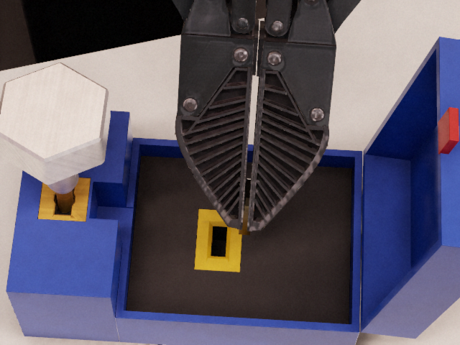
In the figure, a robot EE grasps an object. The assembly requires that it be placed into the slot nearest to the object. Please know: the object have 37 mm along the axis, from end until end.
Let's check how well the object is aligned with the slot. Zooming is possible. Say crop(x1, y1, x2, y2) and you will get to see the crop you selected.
crop(180, 170, 320, 310)
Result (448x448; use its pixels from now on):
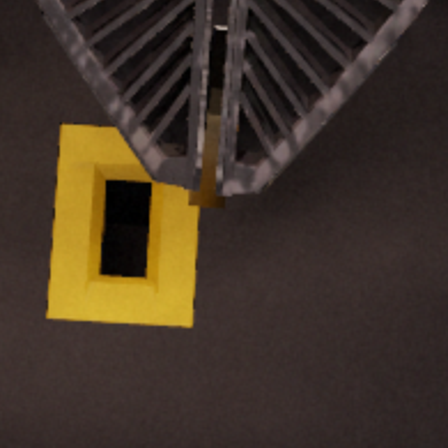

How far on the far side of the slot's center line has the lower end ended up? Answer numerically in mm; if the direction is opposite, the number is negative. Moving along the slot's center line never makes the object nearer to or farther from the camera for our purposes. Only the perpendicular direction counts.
1.1

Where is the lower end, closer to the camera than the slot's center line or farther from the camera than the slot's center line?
Farther

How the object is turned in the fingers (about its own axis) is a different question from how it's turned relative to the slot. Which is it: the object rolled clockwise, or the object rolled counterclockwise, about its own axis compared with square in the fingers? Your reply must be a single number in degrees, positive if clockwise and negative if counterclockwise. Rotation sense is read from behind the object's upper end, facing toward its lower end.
1

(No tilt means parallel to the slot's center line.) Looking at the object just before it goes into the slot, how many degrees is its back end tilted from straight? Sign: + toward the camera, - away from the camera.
+5°

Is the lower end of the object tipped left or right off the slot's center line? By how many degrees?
0°

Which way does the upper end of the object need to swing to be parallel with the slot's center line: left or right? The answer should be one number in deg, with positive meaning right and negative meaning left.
0

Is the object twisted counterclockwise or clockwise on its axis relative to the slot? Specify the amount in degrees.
1° clockwise
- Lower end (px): (210, 161)
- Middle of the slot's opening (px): (126, 223)
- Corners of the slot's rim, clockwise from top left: (98, 167), (160, 171), (153, 281), (90, 277)
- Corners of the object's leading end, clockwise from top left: (196, 114), (232, 118), (224, 209), (188, 205)
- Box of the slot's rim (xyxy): [90, 167, 160, 281]
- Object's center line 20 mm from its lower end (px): (215, 108)
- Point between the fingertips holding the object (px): (209, 141)
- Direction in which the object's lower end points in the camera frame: [-0.02, 0.34, 0.94]
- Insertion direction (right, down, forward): [-0.02, 0.43, 0.90]
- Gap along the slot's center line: 18.2 mm
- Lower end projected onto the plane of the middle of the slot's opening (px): (206, 219)
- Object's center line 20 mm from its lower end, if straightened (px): (215, 93)
